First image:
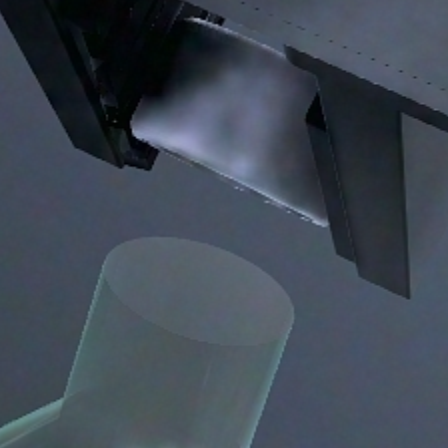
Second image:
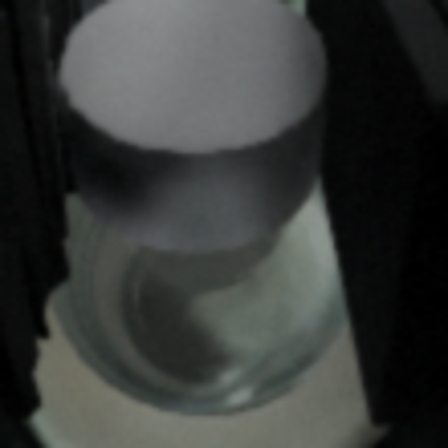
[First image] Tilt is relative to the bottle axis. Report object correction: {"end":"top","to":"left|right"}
{"end":"top","to":"left"}
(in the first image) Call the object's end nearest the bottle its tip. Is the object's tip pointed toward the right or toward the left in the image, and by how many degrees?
Toward the left, 8°
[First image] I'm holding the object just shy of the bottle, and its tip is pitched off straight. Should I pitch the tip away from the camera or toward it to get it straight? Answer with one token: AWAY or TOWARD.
AWAY
